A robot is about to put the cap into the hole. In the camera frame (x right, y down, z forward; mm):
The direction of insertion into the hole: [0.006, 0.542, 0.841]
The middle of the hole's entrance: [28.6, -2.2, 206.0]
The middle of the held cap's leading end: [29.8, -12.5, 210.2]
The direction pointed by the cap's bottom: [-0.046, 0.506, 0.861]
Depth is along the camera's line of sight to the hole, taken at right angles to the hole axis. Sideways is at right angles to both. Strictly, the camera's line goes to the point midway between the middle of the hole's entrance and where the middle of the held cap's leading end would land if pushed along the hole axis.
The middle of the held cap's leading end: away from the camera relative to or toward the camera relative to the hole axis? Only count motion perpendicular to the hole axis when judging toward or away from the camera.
away

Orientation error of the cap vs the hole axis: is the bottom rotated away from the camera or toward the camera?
away

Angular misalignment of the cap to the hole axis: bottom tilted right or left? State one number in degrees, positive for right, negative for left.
-3
